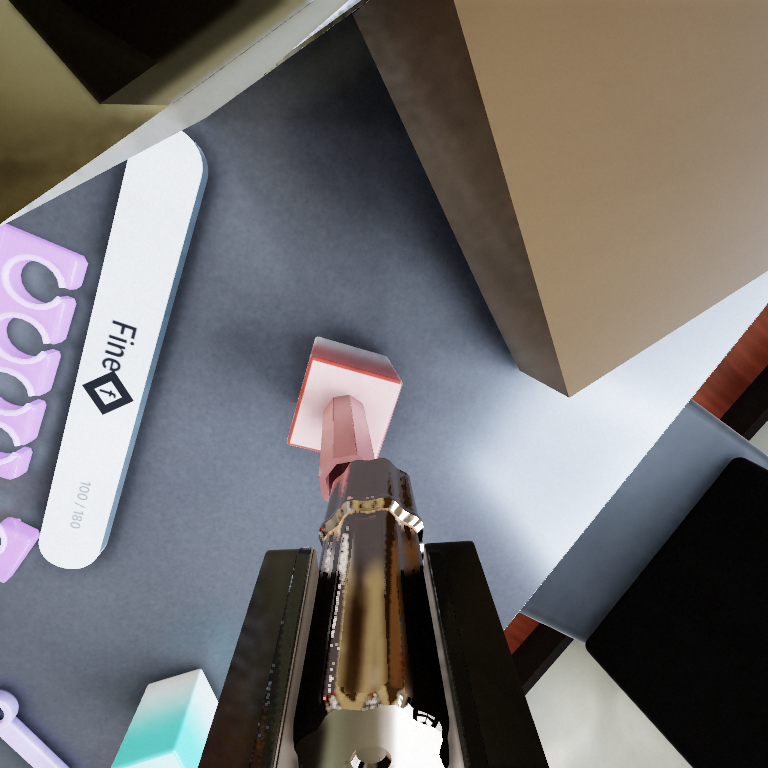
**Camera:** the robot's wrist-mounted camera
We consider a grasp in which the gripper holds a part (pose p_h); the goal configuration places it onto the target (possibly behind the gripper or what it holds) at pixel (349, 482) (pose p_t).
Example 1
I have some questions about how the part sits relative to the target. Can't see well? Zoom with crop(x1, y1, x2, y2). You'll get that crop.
crop(150, 400, 500, 750)
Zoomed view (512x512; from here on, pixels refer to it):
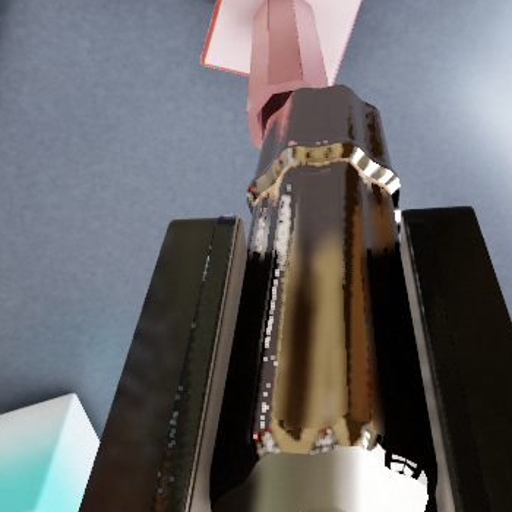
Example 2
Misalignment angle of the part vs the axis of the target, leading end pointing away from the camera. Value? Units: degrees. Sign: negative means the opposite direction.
-1
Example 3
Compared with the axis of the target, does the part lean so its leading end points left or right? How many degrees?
Right, 5 degrees
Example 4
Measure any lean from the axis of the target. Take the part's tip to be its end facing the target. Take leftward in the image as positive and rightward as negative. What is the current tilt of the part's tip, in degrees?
-5°
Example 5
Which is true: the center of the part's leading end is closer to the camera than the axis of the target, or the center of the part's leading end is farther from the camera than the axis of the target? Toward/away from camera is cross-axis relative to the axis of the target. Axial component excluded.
Farther
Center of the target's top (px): (291, 121)
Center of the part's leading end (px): (325, 136)
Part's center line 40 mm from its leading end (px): (324, 413)
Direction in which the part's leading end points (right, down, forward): [-0.02, -0.29, 0.96]
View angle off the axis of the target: 29 degrees
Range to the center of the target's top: 9.3 cm
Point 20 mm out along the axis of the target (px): (297, 206)
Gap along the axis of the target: 4.5 mm
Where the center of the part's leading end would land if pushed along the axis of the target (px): (323, 121)
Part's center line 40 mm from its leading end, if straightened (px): (370, 400)
